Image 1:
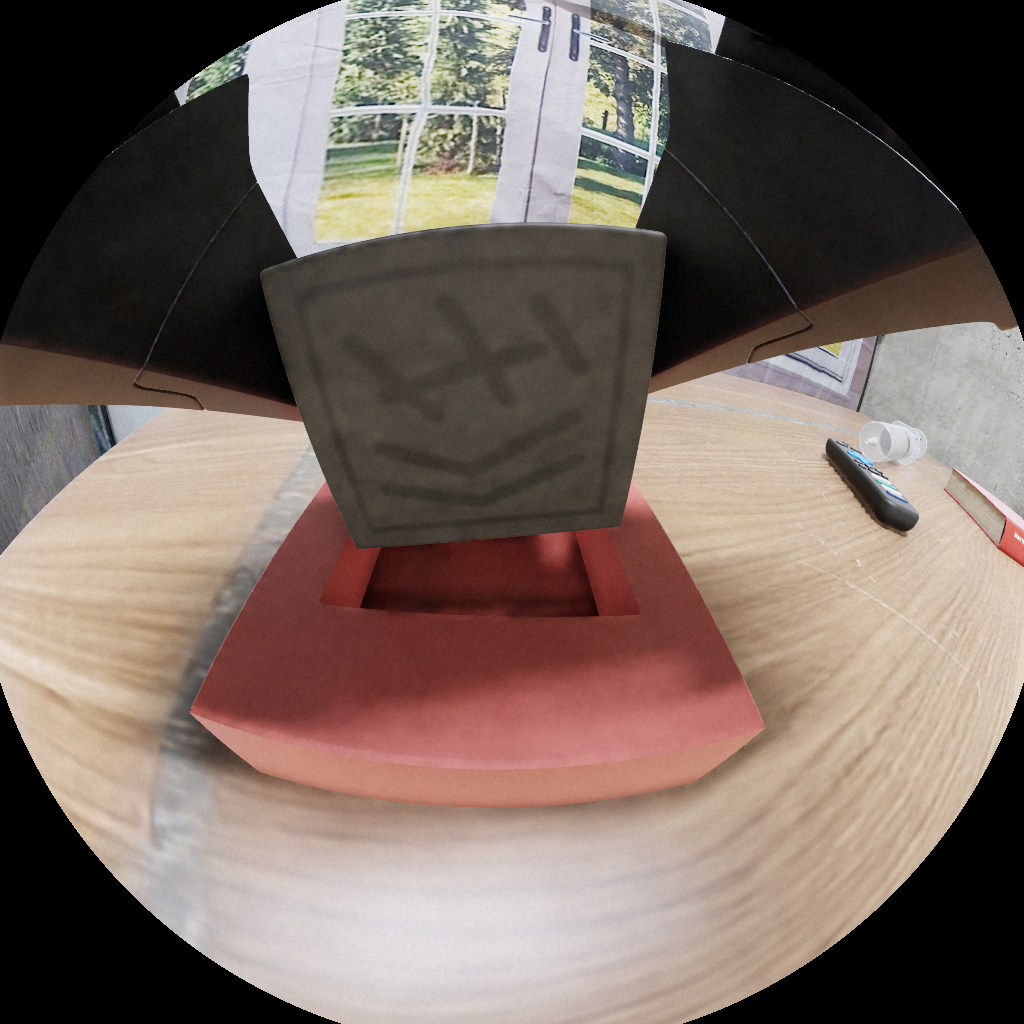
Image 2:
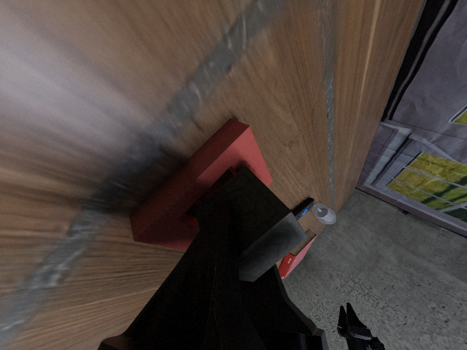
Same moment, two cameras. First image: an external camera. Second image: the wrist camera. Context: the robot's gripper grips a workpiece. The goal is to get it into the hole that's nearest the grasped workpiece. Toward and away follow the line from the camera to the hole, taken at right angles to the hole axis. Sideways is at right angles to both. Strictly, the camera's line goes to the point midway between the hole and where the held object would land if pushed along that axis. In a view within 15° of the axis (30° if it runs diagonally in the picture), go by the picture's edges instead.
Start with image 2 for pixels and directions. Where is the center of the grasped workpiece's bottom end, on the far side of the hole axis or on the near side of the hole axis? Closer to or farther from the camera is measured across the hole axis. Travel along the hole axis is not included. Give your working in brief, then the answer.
Image 2: leading end at (235, 201), hole at (221, 204)
Image 1: leading end at (483, 455), hole at (482, 513)
Let g be the gap along the axis, d the offset away from image 2's camera, and s the offset to the right in image 2
s ≈ 11.2 mm
In image 2 it looks 6.5 mm out along the axis: 0.81 g + 0.59 d - 0.03 s = 6.5
In image 1 it looks -0.6 mm across the axis (right is positive): 1.0 d + 0.06 s = -0.6
Solving: g = 9.4 mm, d = -1.3 mm
Answer: Near side

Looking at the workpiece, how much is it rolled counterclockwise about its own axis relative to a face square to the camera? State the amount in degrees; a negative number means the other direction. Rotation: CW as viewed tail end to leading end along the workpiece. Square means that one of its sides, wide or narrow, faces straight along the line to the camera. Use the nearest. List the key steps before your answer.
Across its leading end, its midline runs from (212, 221) to (258, 181)
Square to the camera, that would run from (209, 218) to (260, 185)
So it's rolled about 11° counterclockwise
Answer: 11

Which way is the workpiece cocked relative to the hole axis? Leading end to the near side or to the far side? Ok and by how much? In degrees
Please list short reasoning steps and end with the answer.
If it were straight, the workpiece would be seen about 57° from end-on
It's seen about 51° from end-on
Its tail end leans 57 - 51 = 6° to the near side, so its leading end points to the far side
Answer: Far side, 6°

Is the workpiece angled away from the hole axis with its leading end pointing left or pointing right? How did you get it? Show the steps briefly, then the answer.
Leading end at (235, 201)
50 mm back along its center line: (267, 251)
If it were straight, that would be at (278, 243)
The difference has a component of 13.2 px left
At about 1.48 px/mm, that's 13.2 / 1.48 = 8.9 mm
Its tail end leans asin(8.9 / 50) = 10° that way, so its leading end points right
Answer: Right

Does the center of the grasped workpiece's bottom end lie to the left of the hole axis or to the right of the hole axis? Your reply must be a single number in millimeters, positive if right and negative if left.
11.2

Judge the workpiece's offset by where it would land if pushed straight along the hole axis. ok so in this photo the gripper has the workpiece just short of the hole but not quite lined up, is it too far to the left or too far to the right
too far to the right

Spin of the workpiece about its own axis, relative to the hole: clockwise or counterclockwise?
Counterclockwise

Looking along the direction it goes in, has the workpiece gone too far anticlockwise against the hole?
Yes
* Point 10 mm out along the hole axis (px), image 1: (484, 474)
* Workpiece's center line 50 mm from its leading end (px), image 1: (464, 238)
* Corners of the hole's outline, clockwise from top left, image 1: (392, 454), (578, 462), (641, 614), (317, 603)
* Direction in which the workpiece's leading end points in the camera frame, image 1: [0.03, 0.73, 0.69]
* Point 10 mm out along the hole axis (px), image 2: (227, 211)
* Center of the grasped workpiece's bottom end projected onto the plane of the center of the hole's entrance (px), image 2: (229, 195)
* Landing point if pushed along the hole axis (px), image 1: (481, 488)

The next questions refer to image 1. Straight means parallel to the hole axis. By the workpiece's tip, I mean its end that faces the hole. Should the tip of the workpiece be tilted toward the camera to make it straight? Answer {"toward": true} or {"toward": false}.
{"toward": true}

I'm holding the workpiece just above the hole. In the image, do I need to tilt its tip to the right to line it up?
No

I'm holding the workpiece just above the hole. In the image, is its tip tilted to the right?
Yes
